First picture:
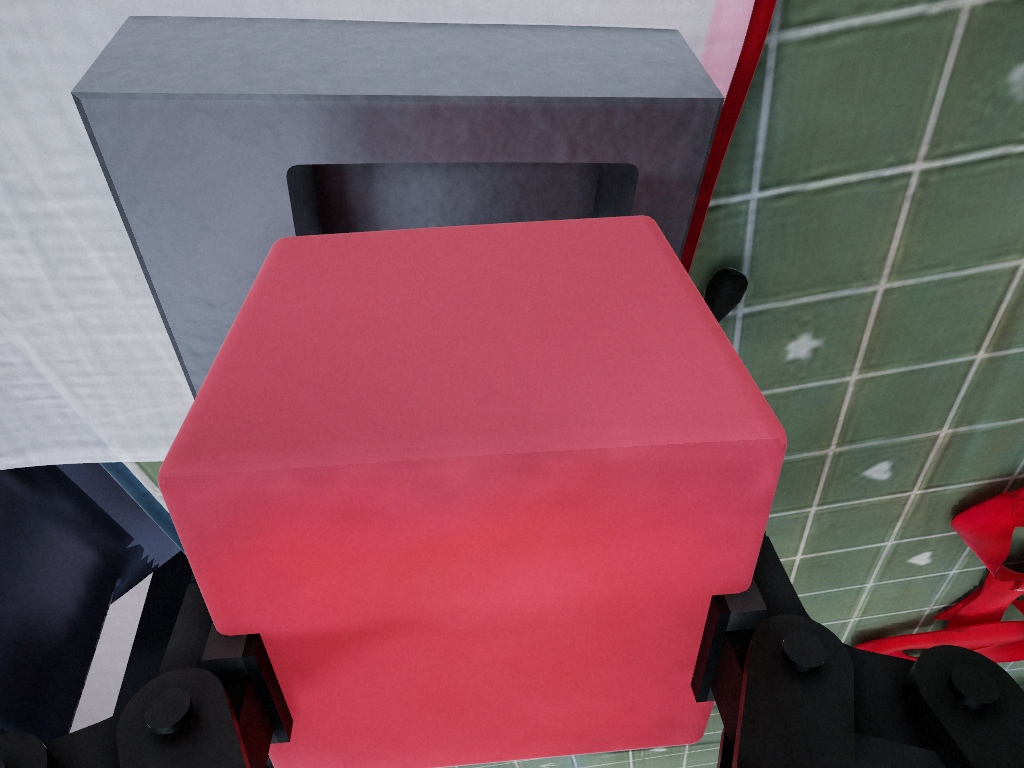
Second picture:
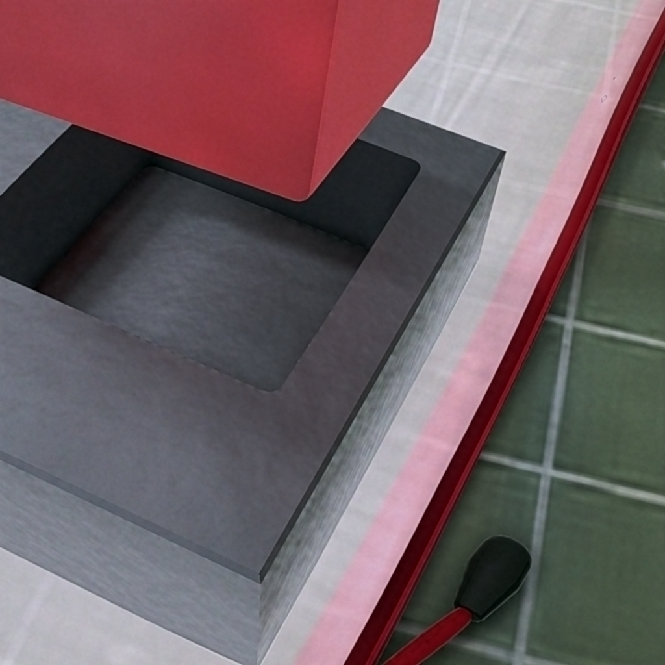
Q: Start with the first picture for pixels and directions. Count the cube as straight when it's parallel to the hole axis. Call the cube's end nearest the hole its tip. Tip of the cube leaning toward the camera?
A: No
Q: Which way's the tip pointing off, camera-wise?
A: Away from the camera.
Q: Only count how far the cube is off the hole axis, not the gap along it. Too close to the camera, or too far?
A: Too close.
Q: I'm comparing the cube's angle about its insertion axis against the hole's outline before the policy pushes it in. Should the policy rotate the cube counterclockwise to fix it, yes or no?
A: No.
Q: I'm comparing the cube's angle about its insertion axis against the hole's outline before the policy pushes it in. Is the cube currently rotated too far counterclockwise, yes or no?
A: Yes.
